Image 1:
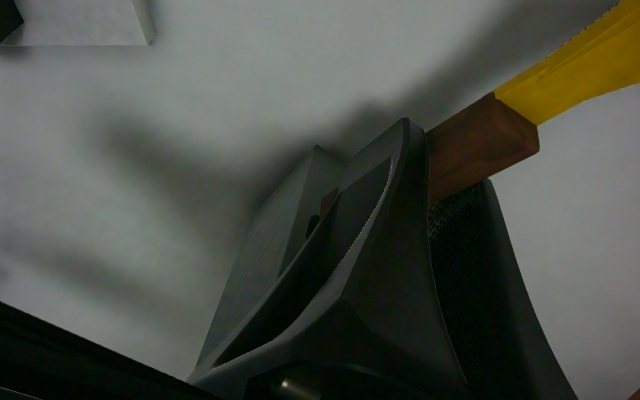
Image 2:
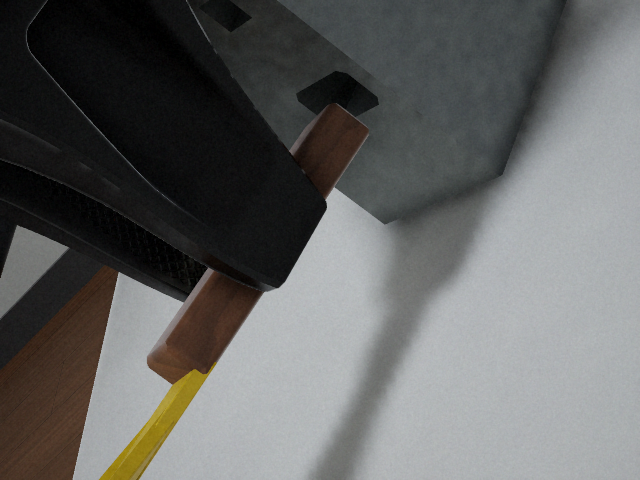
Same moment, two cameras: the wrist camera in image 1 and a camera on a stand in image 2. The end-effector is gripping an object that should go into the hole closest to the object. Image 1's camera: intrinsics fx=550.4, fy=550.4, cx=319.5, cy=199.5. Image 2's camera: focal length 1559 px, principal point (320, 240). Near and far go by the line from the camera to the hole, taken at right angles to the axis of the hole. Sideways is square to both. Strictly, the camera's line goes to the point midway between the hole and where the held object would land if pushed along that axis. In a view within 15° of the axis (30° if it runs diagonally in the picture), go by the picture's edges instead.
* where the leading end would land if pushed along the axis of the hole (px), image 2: (351, 100)
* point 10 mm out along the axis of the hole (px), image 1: (351, 223)
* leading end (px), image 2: (340, 126)
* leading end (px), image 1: (339, 220)
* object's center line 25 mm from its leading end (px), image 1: (398, 187)

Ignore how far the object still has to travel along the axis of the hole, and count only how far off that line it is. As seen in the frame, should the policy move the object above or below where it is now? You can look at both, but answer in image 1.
Below

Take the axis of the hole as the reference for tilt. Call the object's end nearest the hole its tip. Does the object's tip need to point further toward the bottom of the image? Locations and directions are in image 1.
Yes

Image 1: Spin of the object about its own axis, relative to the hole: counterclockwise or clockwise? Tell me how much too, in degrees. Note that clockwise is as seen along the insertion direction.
12° counterclockwise

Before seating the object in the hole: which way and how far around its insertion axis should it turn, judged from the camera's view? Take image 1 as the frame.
clockwise 12°
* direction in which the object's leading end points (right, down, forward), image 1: [-0.59, 0.37, 0.71]
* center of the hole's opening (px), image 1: (332, 239)
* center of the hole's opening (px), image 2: (337, 99)
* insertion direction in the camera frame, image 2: [0.34, -0.80, 0.49]
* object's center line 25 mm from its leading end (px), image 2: (276, 219)
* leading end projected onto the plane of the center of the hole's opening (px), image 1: (326, 231)
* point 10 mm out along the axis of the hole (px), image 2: (320, 137)

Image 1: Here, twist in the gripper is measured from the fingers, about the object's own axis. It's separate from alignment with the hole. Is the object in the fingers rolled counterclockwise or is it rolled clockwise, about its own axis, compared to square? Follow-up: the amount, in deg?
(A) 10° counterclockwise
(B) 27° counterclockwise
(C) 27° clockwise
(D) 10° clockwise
A
